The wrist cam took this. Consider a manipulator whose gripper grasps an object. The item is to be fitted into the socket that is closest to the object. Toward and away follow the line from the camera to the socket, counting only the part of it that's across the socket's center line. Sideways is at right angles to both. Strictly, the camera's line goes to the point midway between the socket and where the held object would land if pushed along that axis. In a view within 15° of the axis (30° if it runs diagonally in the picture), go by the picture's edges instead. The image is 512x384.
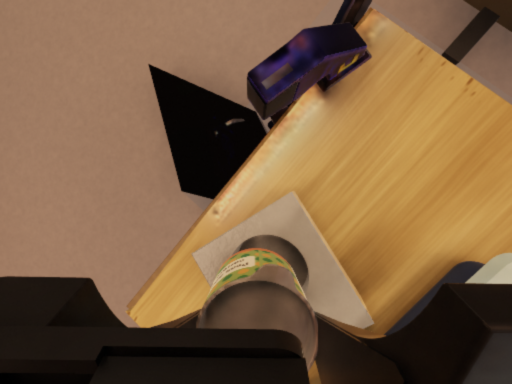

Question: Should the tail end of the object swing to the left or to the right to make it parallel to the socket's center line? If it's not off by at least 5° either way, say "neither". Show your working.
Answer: Leading end at (255, 288)
30 mm back along its center line: (256, 311)
If it were straight, that would be at (246, 308)
The difference has a component of 10.0 px to the right
At about 1.67 px/mm, that's 10.0 / 1.67 = 6.0 mm
Its tail end leans asin(6.0 / 30) = 12° that way, so its leading end points to the left
=> Left
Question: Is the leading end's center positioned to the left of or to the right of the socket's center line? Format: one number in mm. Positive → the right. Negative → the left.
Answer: -3.5
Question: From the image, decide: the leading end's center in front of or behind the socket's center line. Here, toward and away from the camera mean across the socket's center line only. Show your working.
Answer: Leading end at (255, 288), socket at (267, 275)
Gap along the axis ≈ 15.7 mm
Pushed straight in, it lands at (259, 281)
Its miss has a component of 8.6 px away from the viewer
Scale that way ≈ 1.24 px/mm
Offset = 8.6 / 1.24 = 6.9 mm
=> Behind
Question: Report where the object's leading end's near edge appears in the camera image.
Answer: (272, 251)
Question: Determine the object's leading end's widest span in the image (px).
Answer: 84 px
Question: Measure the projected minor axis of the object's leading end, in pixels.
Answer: 80 px
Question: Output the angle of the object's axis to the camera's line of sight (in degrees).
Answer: 25°
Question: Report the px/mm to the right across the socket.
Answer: 1.3
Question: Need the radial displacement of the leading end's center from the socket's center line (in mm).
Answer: 7.8 mm
